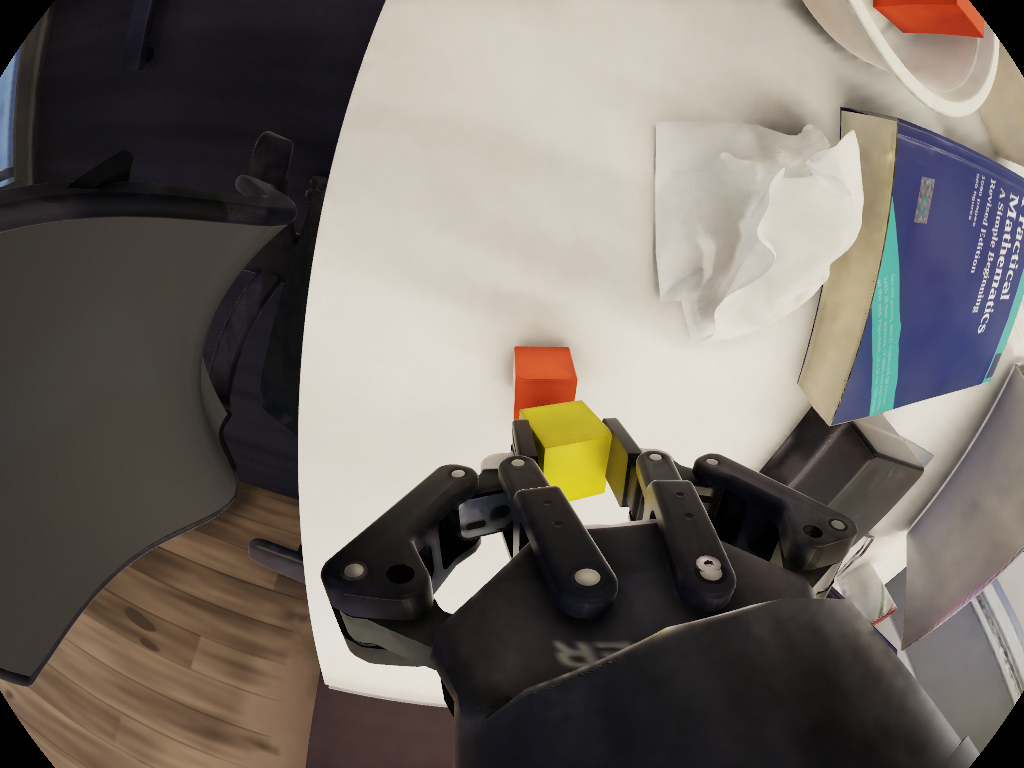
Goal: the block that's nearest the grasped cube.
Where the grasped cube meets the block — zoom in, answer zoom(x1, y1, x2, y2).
zoom(480, 330, 640, 490)
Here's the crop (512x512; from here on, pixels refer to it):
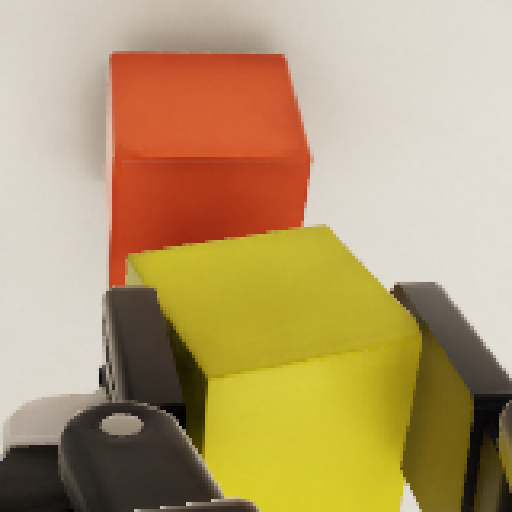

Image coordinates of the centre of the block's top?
(208, 235)

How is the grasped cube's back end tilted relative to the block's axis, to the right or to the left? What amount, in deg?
17° right

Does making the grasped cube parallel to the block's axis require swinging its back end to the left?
Yes

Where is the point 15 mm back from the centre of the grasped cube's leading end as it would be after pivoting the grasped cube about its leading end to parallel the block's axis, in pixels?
(234, 408)

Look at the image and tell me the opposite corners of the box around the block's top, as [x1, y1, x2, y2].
[107, 155, 315, 308]

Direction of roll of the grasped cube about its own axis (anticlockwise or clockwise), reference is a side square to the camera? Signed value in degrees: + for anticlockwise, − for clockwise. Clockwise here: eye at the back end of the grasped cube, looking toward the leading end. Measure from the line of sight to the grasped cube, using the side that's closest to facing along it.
-31

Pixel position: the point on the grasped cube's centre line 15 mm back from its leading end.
(265, 390)

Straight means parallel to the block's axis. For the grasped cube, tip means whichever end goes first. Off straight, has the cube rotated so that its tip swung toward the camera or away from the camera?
Away from the camera

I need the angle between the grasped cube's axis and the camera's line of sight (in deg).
40

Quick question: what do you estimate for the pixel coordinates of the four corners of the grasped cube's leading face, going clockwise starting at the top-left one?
(125, 252), (326, 222), (308, 398), (122, 435)

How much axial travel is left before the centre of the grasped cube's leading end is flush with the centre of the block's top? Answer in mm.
21 mm

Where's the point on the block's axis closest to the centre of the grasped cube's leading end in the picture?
(222, 330)

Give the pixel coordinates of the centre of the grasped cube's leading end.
(223, 331)

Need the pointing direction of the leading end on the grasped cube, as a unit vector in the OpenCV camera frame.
[-0.29, -0.43, 0.86]
